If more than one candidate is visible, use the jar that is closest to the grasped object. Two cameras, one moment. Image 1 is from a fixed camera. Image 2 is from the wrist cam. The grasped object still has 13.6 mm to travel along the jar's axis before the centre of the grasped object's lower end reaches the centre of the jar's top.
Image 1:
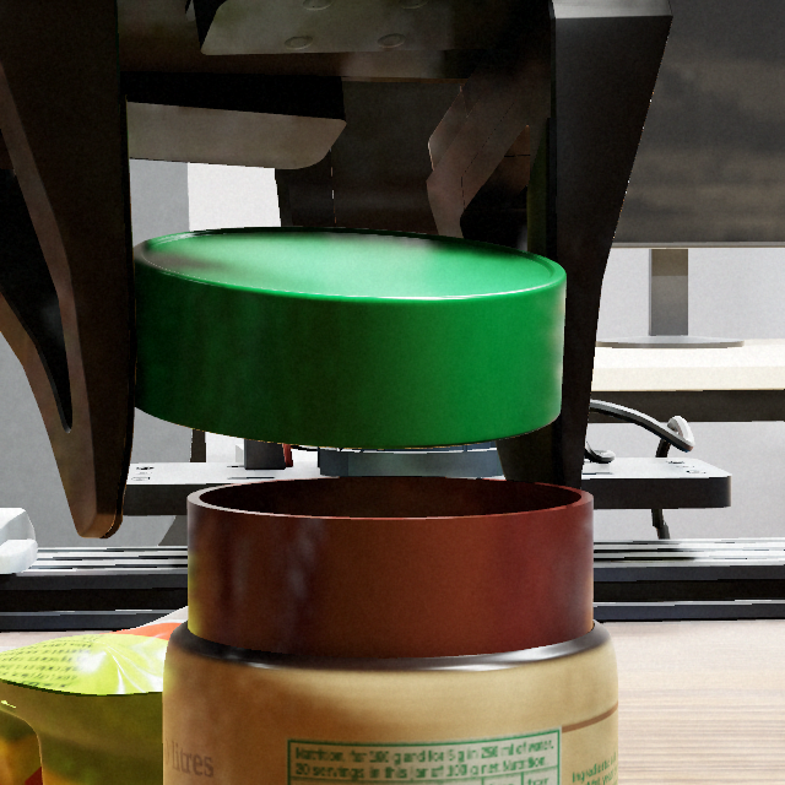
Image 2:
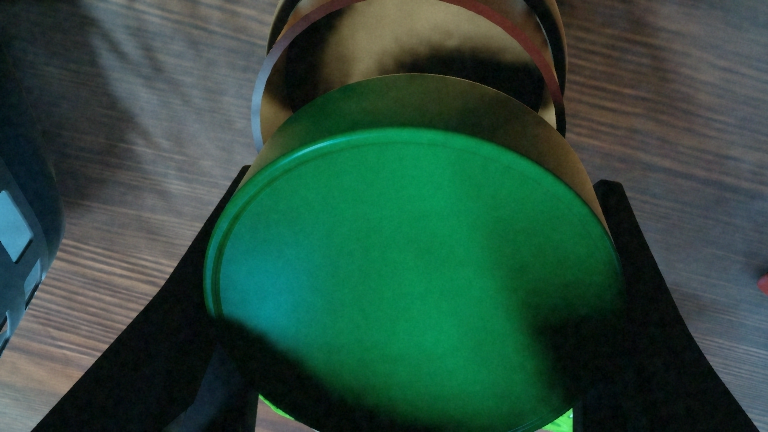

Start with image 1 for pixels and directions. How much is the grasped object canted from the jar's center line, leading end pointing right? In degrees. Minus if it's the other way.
-3
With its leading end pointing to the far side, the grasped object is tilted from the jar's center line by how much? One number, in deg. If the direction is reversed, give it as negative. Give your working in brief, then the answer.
If it were straight, the grasped object would be seen about 86° from end-on
It's seen about 78° from end-on
Its rear end leans 86 - 78 = 8° to the near side, so its leading end points to the far side
Answer: +8
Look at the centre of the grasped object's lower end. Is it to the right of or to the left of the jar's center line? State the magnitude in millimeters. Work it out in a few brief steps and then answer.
Leading end at [341, 396], jar at [391, 494]
Gap along the axis ≈ 13.6 mm
Pushed straight on, it lands at [342, 486]
Its miss has a component of 48.6 px left
Scale that way ≈ 6.75 px/mm
Offset = 48.6 / 6.75 = 7.2 mm
Answer: left, 7.2 mm
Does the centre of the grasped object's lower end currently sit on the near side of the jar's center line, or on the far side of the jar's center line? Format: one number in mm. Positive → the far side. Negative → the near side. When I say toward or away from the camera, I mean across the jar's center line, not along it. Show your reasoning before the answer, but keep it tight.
Image 1: leading end at [341, 396], jar at [391, 494]
Image 2: leading end at [414, 246], jar at [403, 144]
Let g be the gap along the axis, d the offset away from image 1's camera, and s the offset to the right in image 1
s ≈ -7.2 mm
In image 1 it looks 14.8 mm out along the axis: 0.99 g + 0.11 d = 14.8
In image 2 it looks 18.4 mm out along the axis: 0.56 g + 0.81 d - 0.17 s = 18.4
Solving: g = 13.6 mm, d = 11.8 mm
Answer: +11.8
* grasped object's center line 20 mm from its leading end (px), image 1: [347, 265]
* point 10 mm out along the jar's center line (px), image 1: [390, 426]
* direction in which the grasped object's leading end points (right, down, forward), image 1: [-0.05, 0.98, 0.21]
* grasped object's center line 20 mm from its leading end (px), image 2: [406, 319]
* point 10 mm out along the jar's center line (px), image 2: [399, 176]
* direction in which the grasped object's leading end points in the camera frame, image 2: [0.11, -0.52, 0.85]
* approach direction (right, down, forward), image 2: [0.10, -0.65, 0.75]
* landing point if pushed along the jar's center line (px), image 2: [418, 200]
